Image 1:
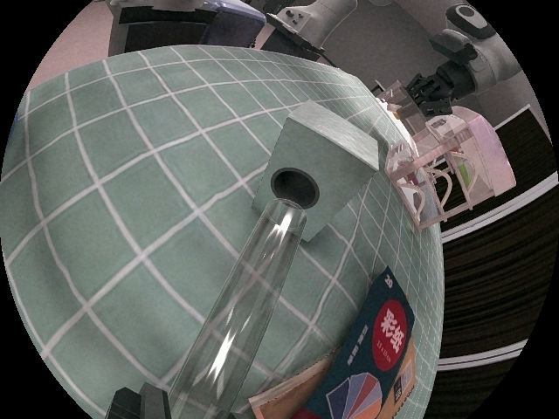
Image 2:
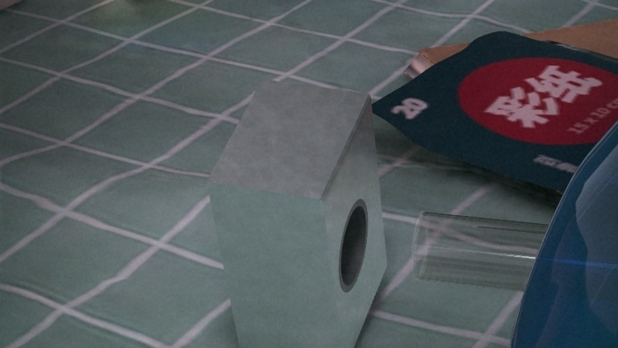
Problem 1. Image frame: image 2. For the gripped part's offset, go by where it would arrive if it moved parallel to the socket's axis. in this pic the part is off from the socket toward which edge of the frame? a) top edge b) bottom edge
a

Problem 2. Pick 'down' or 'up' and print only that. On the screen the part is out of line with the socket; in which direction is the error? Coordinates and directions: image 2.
up

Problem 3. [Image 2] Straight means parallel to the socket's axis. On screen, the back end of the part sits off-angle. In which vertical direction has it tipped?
Up

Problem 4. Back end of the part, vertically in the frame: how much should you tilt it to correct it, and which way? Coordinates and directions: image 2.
3°, down

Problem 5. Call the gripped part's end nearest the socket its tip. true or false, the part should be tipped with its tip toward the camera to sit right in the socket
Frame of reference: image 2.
false

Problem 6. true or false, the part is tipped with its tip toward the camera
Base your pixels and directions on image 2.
true

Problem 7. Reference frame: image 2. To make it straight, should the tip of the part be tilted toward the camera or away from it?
The tip should be tilted 2° away from the camera.
